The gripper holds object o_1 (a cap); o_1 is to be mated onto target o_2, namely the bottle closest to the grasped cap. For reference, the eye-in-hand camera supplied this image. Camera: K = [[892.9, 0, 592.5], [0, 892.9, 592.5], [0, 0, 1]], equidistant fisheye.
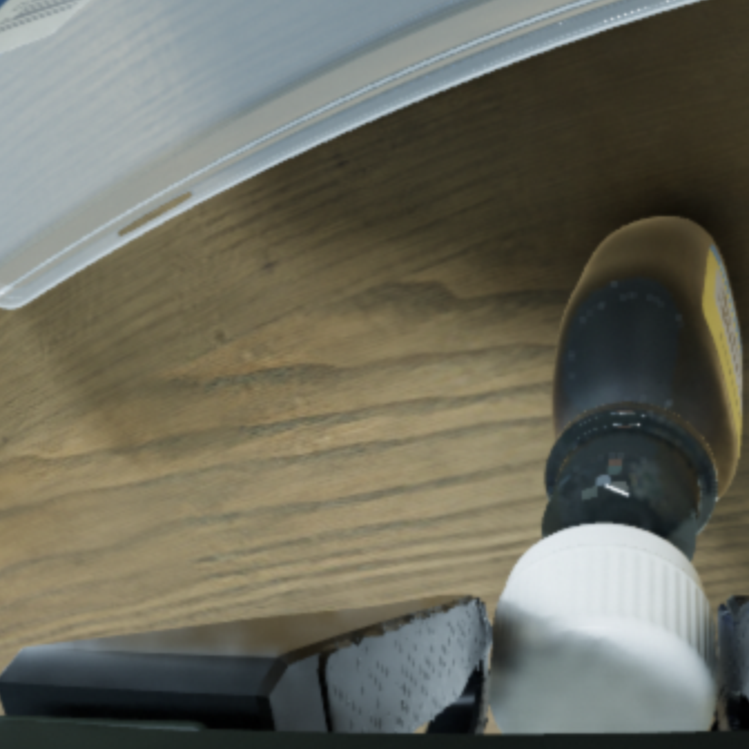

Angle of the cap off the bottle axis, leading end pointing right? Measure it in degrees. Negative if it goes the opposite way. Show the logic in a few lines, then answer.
Leading end at (604, 604)
20 mm back along its center line: (601, 704)
If it were straight, that would be at (581, 702)
The difference has a component of 20.2 px right
At about 7.85 px/mm, that's 20.2 / 7.85 = 2.6 mm
Its tail end leans asin(2.6 / 20) = 7° that way, so its leading end points left
Final answer: -7

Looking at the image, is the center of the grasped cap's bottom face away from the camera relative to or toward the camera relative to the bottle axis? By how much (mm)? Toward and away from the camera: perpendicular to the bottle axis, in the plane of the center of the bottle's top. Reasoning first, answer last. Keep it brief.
Leading end at (604, 604), bottle at (617, 537)
Gap along the axis ≈ 13.4 mm
Pushed straight on, it lands at (617, 550)
Its miss has a component of 12.6 px away from the camera
Scale that way ≈ 5.21 px/mm
Offset = 12.6 / 5.21 = 2.4 mm
Final answer: 2.4 mm away

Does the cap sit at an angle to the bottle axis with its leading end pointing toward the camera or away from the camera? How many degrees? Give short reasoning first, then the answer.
If it were straight, the cap would be seen about 40° from end-on
It's seen about 39° from end-on
Its tail end leans 40 - 39 = 1° toward the camera, so its leading end points away from the camera
Final answer: 1 deg away
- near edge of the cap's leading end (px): (623, 522)
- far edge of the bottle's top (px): (604, 597)
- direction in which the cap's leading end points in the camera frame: [0.03, -0.62, 0.78]
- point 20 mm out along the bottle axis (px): (598, 621)
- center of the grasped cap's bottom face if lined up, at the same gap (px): (605, 591)
